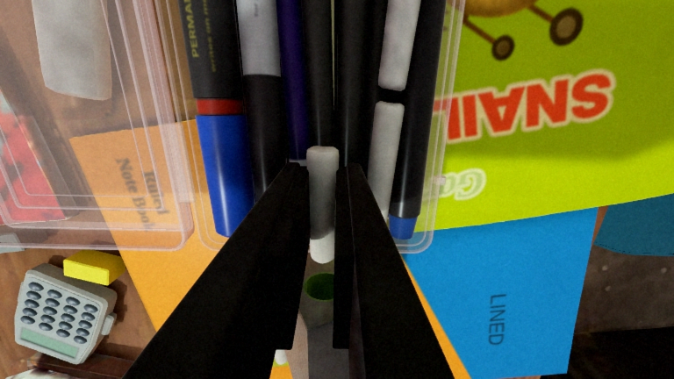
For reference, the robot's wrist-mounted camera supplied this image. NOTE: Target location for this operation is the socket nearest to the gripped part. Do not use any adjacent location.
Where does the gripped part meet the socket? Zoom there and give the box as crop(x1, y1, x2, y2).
crop(230, 170, 420, 360)
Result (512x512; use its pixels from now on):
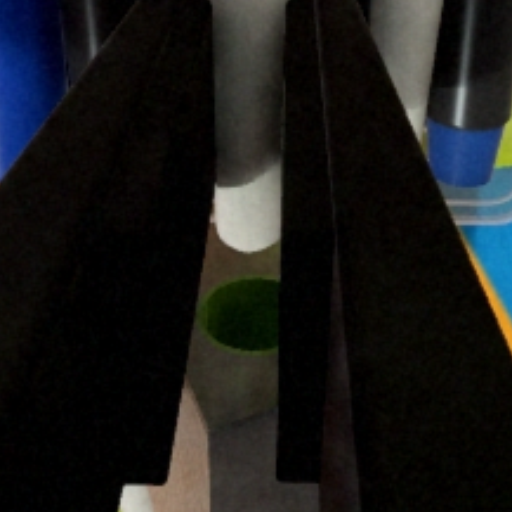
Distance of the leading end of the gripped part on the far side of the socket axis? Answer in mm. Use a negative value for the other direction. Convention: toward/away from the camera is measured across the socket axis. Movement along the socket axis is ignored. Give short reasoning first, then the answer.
Leading end at [250, 234], socket at [255, 311]
Gap along the axis ≈ 11.1 mm
Pushed straight in, it lands at [251, 309]
Its miss has a component of 2.2 px to the far side
Scale that way ≈ 5.24 px/mm
Offset = 2.2 / 5.24 = 0.4 mm
Answer: 0.4
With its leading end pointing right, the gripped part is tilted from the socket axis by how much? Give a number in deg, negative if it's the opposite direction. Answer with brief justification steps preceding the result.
Leading end at [250, 234]
20 mm back along its center line: [250, 85]
If it were straight, that would be at [250, 81]
The difference has a component of 0.4 px right
At about 8.82 px/mm, that's 0.4 / 8.82 = 0.0 mm
Its tail end leans asin(0.0 / 20) = 0° that way
Answer: 0
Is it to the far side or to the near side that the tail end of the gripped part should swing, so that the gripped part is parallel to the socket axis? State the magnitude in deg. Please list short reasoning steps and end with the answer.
Leading end at [250, 234]
20 mm back along its center line: [250, 85]
If it were straight, that would be at [250, 81]
The difference has a component of 4.0 px to the near side
At about 3.11 px/mm, that's 4.0 / 3.11 = 1.3 mm
Its tail end leans asin(1.3 / 20) = 4° that way, so its leading end points to the far side
Answer: 4° to the far side
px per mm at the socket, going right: 7.8
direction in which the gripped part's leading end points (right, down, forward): [-0.02, 0.93, 0.37]
